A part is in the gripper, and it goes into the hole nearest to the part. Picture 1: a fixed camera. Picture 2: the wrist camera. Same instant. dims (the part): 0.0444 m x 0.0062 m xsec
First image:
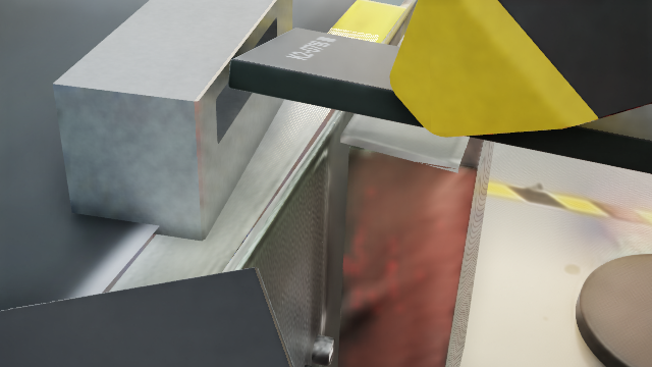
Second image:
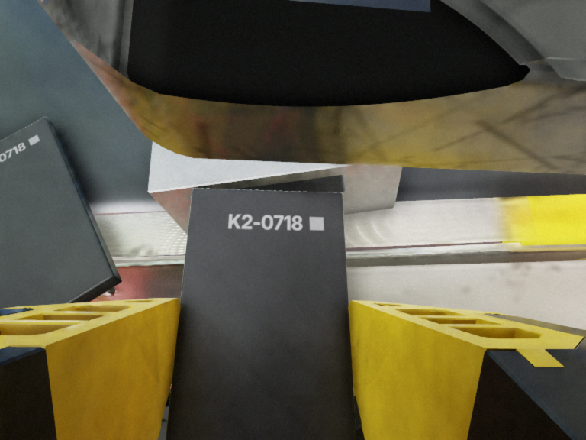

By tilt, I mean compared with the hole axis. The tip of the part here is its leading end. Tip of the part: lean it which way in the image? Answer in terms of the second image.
Left
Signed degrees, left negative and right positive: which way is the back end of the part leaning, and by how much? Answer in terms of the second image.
-4°
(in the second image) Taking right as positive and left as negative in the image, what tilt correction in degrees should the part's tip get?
-4°
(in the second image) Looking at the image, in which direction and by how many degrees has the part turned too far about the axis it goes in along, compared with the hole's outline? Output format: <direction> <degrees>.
clockwise 12
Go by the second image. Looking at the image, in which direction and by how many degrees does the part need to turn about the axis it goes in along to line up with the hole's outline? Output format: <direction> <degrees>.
counterclockwise 12
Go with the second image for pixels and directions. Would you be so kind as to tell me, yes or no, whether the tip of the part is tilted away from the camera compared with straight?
No
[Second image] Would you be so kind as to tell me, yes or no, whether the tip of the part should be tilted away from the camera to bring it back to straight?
Yes
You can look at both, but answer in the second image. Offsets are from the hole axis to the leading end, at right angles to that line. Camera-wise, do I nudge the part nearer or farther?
farther
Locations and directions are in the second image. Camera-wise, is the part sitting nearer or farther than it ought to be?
nearer
